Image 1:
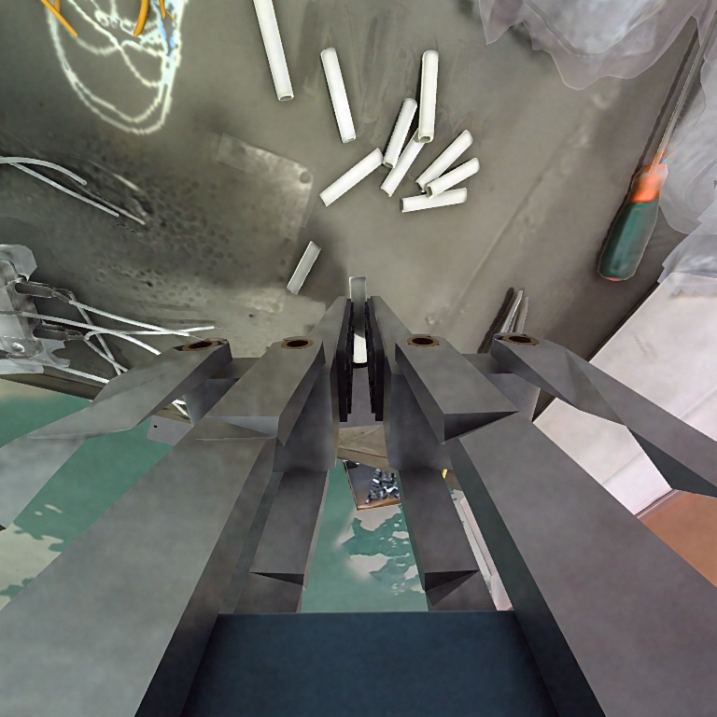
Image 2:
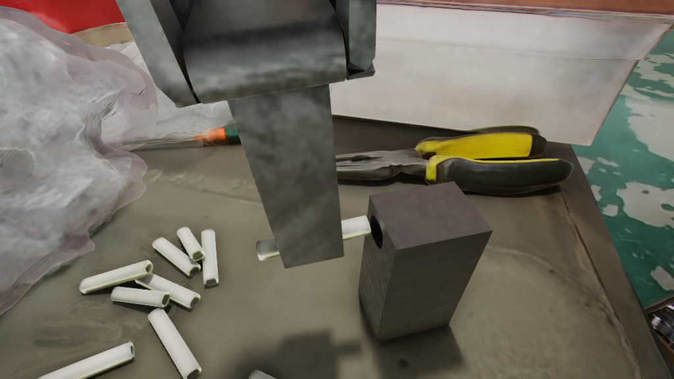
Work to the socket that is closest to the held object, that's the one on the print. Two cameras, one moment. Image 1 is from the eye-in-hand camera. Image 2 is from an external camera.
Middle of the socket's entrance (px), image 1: (359, 362)

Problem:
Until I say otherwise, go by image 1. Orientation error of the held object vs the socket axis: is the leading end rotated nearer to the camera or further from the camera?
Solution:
Nearer

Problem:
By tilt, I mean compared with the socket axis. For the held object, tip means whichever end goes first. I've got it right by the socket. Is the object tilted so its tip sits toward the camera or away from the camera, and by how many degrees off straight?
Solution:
Tip toward the camera, 8.7°

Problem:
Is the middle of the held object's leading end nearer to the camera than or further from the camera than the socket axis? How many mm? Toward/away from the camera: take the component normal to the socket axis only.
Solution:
4.2 mm nearer

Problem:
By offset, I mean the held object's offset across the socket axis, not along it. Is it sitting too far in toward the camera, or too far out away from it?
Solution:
Too far in toward the camera
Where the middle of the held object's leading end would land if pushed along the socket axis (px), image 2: (376, 223)
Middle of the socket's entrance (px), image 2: (376, 231)

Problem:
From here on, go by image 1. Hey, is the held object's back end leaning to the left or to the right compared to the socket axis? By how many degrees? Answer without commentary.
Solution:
3.3 degrees right
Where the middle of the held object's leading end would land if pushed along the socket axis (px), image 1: (361, 366)
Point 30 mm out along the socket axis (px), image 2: (300, 245)
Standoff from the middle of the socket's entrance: 3.4 mm
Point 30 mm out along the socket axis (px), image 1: (354, 310)
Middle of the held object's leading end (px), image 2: (368, 224)
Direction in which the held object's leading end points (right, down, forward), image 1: [0.04, 0.94, 0.34]
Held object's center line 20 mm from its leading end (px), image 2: (317, 236)
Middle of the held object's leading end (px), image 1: (360, 361)
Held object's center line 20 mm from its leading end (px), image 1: (359, 323)

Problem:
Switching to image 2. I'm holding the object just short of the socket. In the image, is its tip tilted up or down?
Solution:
Up
